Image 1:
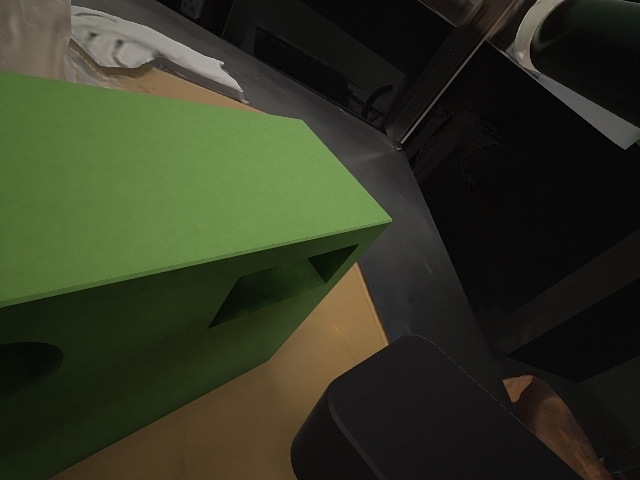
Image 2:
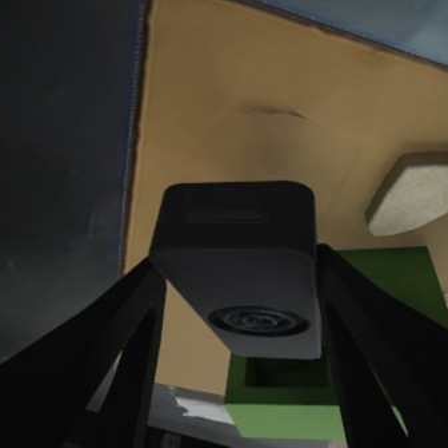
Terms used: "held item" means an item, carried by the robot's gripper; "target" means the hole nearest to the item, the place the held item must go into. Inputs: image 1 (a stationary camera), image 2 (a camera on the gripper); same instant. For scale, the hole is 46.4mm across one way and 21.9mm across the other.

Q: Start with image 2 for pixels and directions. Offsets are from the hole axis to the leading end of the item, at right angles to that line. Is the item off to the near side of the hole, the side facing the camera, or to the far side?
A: far

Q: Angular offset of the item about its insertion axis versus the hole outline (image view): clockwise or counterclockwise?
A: clockwise

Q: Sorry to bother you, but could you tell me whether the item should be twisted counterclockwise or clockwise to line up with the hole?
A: Counterclockwise

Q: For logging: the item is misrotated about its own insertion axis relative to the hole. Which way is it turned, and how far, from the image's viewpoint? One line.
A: clockwise 1.7 degrees

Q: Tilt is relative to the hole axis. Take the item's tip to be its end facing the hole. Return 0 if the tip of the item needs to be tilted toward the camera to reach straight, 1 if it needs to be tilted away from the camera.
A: 0
